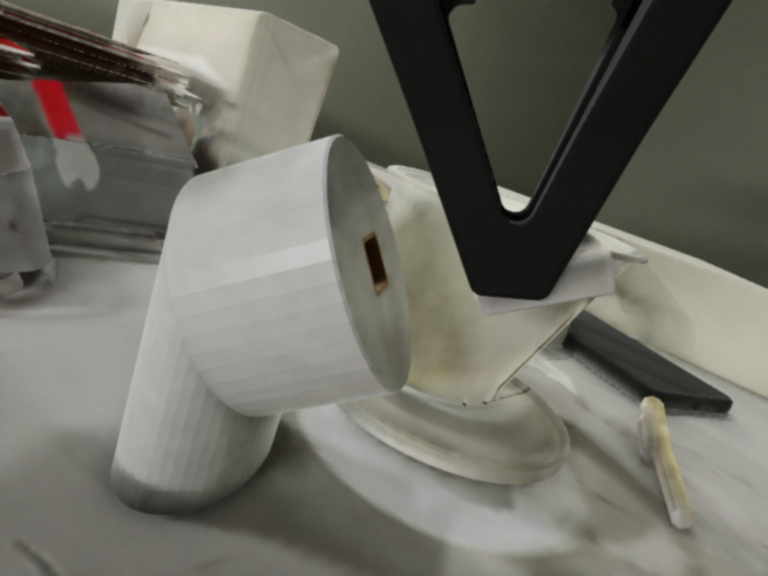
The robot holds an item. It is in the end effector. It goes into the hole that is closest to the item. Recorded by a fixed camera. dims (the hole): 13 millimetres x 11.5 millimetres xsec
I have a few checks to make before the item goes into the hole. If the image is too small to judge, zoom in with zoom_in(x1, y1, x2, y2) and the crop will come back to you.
zoom_in(210, 10, 640, 440)
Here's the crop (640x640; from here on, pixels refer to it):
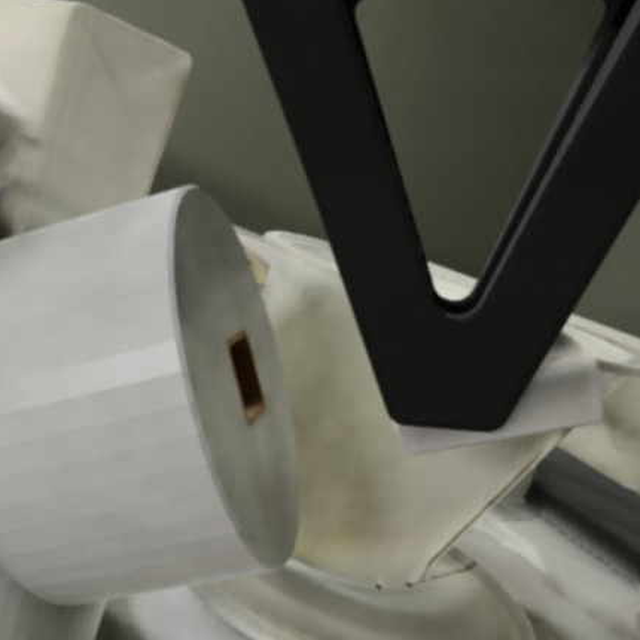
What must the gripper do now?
Roll the item 13 deg clockwise, as seen from its tail end. Shift the item 9.8 mm up in the image and 6.2 mm away from the camera. Then push it straight in.
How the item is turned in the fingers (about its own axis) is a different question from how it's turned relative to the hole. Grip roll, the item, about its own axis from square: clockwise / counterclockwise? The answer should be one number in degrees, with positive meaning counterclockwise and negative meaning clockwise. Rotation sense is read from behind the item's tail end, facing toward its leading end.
11
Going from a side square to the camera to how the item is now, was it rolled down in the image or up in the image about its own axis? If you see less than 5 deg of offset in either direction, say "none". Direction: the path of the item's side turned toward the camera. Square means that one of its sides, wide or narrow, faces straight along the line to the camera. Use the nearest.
Down
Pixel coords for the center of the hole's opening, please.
(247, 376)
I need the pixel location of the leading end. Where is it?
(388, 413)
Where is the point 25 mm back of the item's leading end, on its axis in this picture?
(573, 374)
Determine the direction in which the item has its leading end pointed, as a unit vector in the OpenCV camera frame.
[-0.95, 0.21, 0.22]
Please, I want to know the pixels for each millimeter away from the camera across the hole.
1.5
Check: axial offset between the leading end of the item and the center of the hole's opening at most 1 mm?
No
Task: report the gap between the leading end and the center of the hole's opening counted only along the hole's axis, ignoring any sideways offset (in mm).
20.3 mm
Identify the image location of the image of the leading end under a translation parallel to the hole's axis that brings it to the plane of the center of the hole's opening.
(251, 442)
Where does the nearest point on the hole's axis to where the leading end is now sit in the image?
(377, 346)
